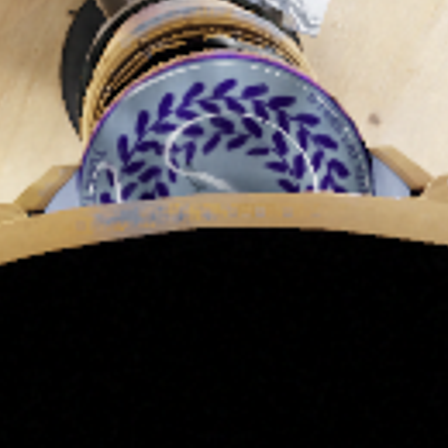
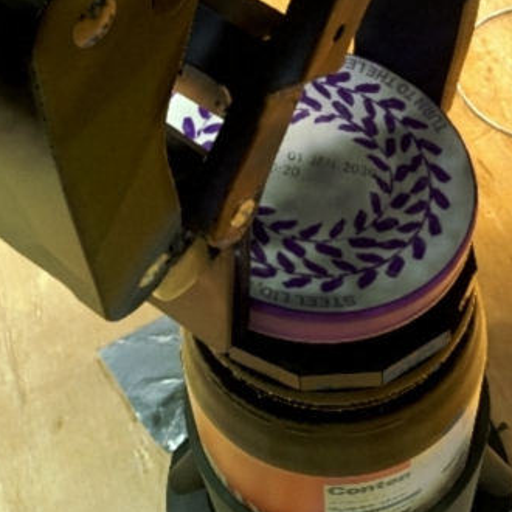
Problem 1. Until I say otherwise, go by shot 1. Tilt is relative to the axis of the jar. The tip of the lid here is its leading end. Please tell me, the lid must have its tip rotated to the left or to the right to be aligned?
To the left.

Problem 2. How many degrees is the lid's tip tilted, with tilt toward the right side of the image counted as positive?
3°

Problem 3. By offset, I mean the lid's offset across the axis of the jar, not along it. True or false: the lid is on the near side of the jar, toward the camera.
False

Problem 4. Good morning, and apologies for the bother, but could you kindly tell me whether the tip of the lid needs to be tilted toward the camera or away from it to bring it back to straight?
Toward

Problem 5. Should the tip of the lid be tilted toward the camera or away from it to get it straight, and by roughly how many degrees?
Toward the camera, 10°
